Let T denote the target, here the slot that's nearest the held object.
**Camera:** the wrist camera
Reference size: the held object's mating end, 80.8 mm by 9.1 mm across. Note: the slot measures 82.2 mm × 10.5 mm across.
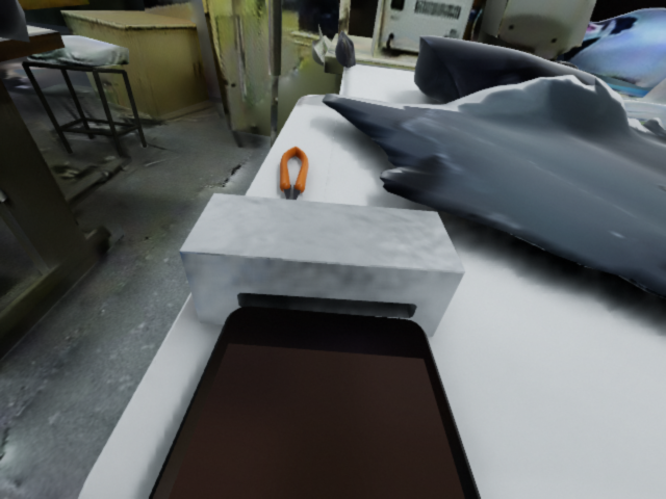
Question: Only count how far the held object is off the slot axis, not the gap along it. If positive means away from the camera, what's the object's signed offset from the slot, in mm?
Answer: -3.6 mm

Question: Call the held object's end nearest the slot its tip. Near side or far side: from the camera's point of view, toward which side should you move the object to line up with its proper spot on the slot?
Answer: Far side

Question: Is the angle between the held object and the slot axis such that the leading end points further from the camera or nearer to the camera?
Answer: further

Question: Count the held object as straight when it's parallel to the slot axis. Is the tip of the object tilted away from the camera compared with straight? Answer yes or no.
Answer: yes

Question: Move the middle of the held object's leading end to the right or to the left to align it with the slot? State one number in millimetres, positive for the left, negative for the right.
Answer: -0.1

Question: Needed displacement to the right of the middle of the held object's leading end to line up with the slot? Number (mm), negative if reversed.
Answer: 0.1
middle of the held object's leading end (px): (327, 318)
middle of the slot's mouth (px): (328, 305)
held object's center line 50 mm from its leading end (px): (323, 437)
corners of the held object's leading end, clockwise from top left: (241, 302), (414, 317), (409, 332), (242, 318)
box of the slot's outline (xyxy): [236, 292, 418, 318]

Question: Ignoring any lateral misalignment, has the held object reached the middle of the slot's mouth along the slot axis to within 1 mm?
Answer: no
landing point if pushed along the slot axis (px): (328, 300)
